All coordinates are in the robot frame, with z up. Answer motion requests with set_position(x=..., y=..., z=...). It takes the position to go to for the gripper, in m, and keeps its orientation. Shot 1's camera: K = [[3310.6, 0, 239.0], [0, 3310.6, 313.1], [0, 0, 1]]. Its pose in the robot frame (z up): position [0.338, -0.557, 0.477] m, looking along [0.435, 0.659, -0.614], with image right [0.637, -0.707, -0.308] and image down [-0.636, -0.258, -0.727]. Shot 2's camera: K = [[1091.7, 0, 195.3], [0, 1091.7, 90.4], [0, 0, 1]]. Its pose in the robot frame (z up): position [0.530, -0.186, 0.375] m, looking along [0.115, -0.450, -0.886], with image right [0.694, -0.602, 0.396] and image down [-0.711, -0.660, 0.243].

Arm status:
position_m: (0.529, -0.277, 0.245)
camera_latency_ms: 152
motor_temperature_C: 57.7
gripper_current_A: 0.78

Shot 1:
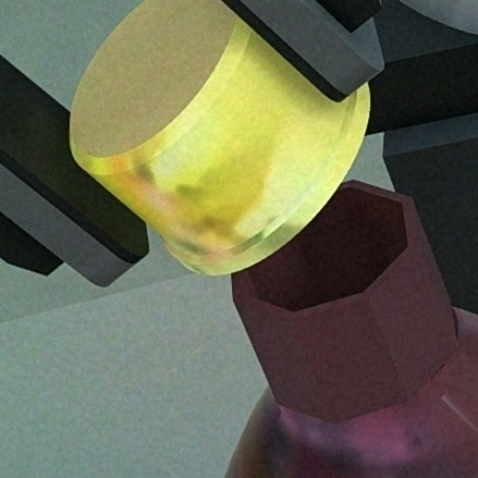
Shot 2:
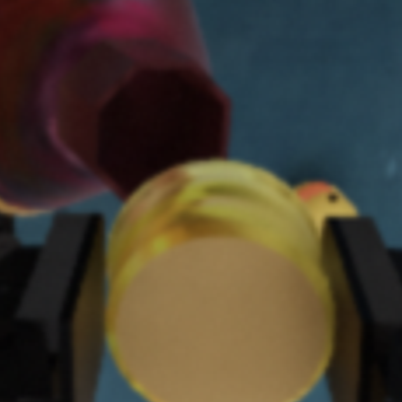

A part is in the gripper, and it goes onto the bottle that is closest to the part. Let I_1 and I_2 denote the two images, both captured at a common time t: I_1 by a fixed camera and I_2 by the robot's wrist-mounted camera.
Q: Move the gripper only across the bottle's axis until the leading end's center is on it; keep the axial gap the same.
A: set_position(x=0.538, y=-0.268, z=0.245)

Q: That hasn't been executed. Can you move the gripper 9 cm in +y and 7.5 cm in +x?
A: set_position(x=0.604, y=-0.187, z=0.245)
